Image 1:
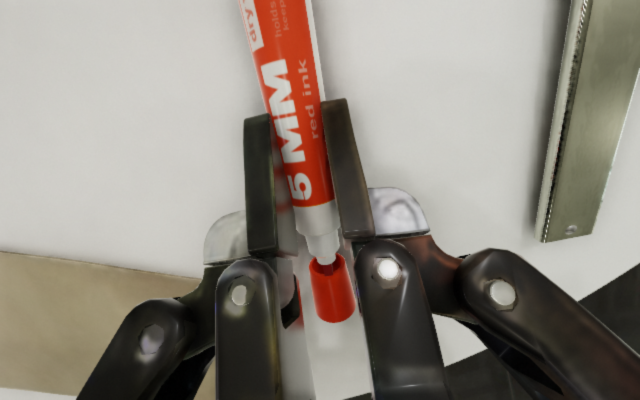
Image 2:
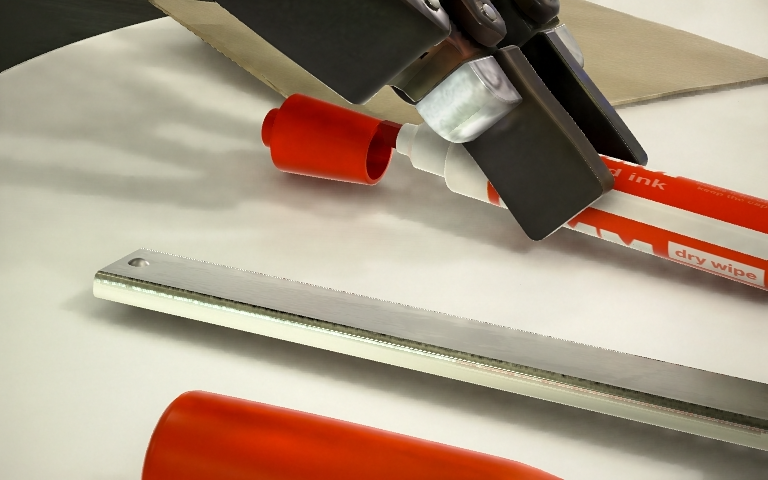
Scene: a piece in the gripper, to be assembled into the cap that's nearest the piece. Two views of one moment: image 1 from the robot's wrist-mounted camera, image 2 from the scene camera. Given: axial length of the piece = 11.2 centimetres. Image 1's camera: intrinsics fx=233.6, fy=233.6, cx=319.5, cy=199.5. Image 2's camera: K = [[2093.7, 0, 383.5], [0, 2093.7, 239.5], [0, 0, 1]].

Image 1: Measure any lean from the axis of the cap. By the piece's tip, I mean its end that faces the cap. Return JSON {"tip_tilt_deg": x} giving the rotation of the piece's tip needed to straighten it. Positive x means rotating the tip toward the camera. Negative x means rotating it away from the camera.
{"tip_tilt_deg": -3.1}
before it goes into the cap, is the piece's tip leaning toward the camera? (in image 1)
yes
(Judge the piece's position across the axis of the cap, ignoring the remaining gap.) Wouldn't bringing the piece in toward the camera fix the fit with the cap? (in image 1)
No
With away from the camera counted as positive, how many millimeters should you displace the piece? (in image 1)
6.4 mm
